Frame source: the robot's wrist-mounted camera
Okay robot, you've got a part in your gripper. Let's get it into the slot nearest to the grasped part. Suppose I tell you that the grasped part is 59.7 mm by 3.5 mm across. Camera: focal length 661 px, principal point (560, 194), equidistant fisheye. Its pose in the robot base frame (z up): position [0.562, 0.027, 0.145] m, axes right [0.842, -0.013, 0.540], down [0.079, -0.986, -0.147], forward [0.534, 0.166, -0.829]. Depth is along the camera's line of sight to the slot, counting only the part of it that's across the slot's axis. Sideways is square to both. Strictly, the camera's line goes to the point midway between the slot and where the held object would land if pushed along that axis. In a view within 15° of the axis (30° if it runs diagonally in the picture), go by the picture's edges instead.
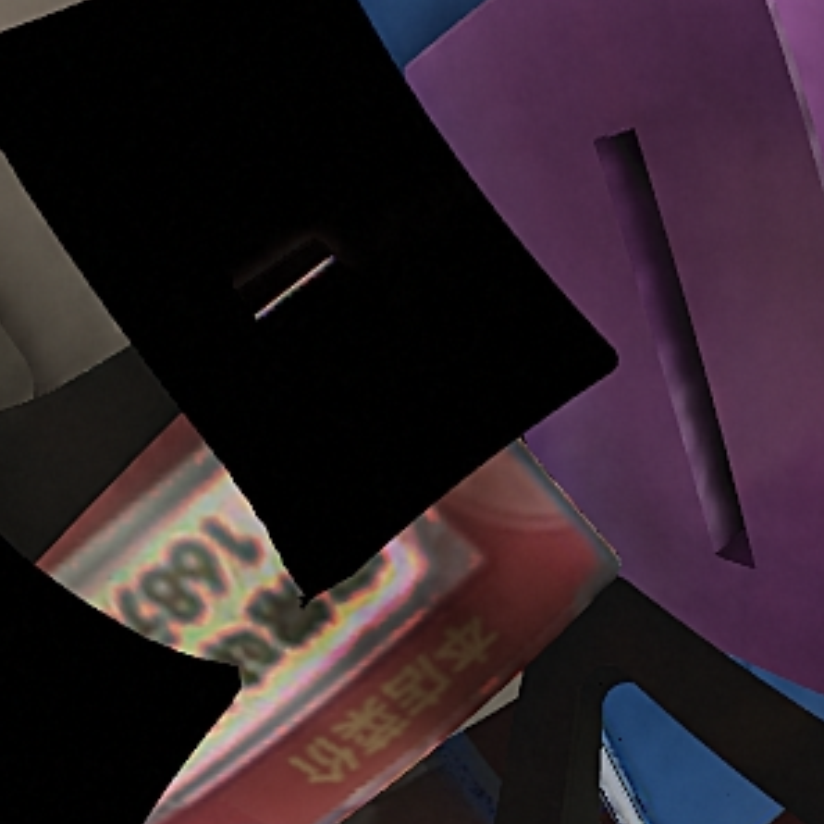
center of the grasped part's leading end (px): (508, 427)
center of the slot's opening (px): (684, 373)
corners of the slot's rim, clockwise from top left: (592, 139), (634, 126), (756, 570), (715, 555)
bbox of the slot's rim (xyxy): [592, 126, 756, 570]
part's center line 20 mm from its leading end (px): (388, 534)
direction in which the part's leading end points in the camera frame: [0.69, -0.57, 0.46]
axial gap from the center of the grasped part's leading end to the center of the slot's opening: 21.4 mm
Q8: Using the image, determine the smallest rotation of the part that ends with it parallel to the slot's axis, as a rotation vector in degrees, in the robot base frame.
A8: [-2, 4, -18]
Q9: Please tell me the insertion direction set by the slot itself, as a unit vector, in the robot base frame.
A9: [0.93, 0.36, 0.00]
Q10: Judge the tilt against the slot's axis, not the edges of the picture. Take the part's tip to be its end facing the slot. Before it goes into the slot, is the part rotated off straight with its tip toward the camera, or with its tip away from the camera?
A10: It's rotated with its tip toward the camera.
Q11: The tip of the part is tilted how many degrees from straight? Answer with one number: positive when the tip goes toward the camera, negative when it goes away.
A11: +11.4°
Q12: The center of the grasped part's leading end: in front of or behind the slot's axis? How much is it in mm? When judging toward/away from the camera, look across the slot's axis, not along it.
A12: 8.0 mm behind
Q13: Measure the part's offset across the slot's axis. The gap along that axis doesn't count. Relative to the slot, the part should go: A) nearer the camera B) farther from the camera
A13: A
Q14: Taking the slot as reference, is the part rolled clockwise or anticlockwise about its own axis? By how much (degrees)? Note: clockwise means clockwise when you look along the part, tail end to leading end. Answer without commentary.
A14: 1.9° clockwise
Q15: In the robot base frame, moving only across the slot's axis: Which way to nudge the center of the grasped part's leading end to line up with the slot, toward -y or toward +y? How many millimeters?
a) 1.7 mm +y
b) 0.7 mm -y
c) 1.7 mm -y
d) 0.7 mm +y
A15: c
